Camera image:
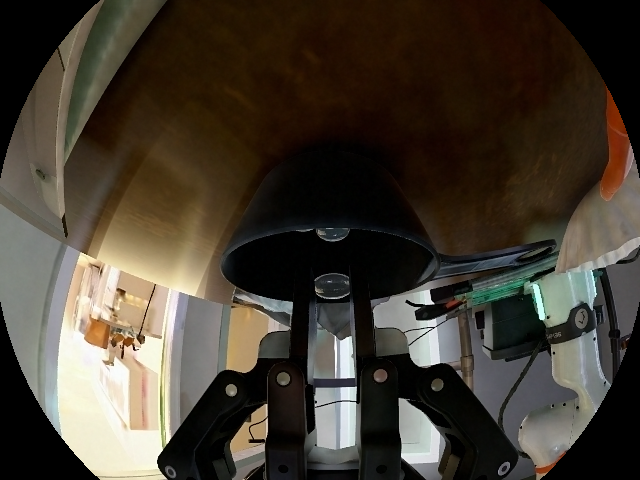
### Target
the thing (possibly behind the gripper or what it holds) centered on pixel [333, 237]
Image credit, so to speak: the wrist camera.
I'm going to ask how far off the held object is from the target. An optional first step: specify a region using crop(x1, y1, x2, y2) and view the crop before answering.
crop(270, 180, 420, 330)
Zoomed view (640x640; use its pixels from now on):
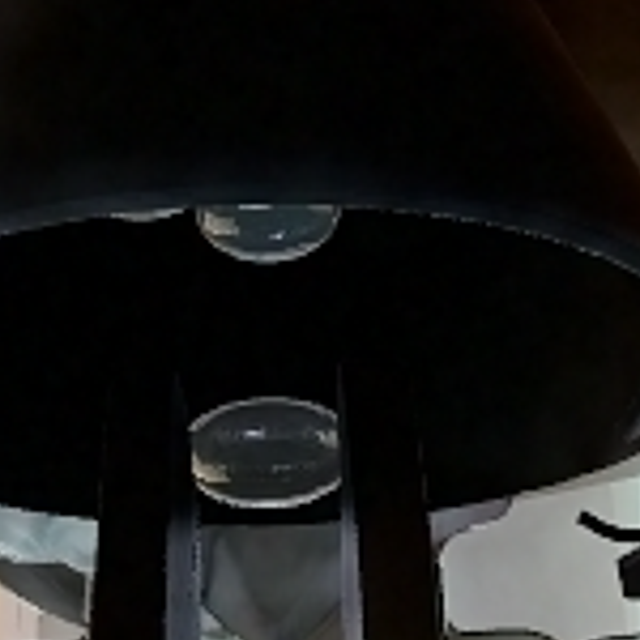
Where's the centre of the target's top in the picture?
[269, 247]
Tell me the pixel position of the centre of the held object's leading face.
[267, 422]
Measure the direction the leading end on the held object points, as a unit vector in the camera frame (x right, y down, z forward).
[-0.01, -0.86, 0.52]
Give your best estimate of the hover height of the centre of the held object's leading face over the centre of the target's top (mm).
26.3
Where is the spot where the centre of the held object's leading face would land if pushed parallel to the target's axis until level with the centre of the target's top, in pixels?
[263, 215]
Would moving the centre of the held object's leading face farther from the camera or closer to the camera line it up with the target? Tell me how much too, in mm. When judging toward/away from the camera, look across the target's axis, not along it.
8.2 mm farther
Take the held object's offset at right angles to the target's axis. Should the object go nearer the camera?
No
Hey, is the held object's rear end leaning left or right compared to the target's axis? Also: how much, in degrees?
1° right
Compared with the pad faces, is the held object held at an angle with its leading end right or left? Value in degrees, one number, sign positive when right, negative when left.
0
